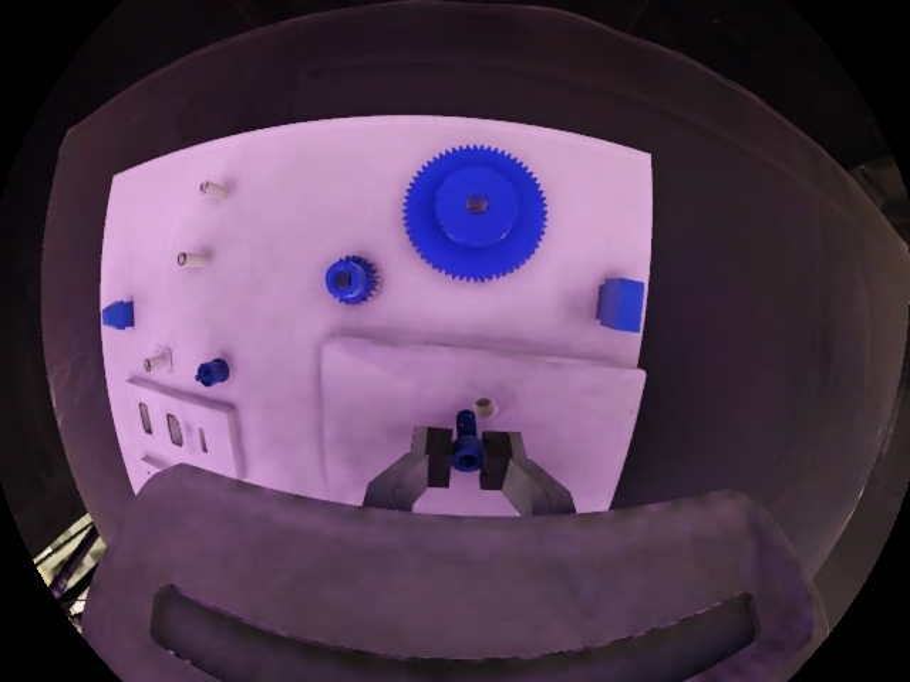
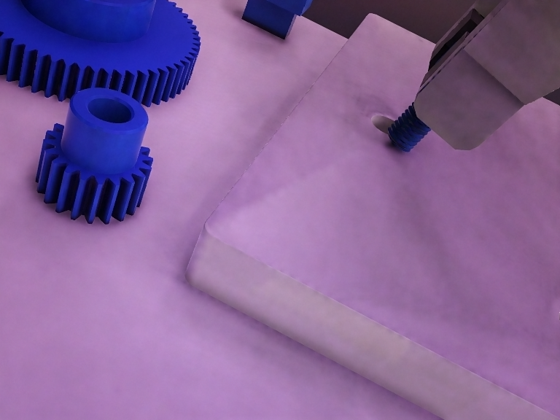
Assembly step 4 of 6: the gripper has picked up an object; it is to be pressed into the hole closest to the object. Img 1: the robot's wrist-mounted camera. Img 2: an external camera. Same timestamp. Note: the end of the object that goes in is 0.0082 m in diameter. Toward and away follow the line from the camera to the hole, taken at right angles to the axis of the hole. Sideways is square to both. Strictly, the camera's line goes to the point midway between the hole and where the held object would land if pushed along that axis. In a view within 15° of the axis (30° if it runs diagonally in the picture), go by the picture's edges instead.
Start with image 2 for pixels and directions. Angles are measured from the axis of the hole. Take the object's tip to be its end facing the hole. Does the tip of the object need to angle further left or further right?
Further right

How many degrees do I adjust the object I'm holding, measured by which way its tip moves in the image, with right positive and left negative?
15°

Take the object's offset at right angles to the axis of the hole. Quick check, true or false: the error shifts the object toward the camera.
True

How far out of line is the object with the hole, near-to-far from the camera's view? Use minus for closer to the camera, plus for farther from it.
-7.6 mm

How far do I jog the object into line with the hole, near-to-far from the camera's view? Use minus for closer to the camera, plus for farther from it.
+7.6 mm

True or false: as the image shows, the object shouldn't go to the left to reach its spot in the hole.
False

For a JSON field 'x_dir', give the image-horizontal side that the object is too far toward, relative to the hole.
right

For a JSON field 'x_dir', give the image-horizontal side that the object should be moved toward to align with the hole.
left
